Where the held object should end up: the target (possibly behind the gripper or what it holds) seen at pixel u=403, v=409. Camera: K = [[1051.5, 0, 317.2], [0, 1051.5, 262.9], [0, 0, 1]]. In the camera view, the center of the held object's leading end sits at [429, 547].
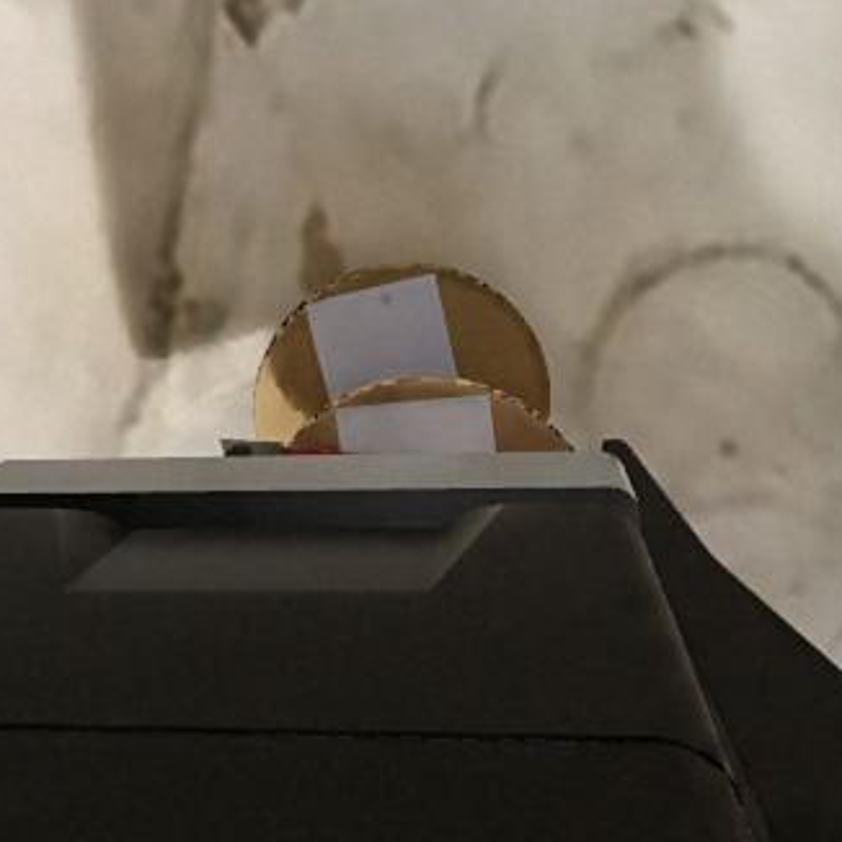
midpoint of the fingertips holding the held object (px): [424, 469]
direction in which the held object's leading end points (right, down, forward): [0.13, -0.12, 0.98]
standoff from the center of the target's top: 32.0 mm
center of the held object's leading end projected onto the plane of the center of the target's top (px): [399, 457]

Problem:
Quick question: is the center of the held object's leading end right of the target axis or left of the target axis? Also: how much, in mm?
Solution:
left, 3.7 mm

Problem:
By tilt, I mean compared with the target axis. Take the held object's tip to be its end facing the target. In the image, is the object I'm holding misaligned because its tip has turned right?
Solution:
Yes

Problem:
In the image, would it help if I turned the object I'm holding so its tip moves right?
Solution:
No

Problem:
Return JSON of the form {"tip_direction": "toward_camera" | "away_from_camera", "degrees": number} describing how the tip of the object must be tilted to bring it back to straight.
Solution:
{"tip_direction": "toward_camera", "degrees": 13}

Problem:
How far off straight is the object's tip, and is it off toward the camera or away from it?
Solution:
13°, away from the camera

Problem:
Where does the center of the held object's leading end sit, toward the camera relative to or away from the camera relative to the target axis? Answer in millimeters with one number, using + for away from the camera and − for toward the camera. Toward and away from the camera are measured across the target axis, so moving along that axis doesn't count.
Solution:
9.0
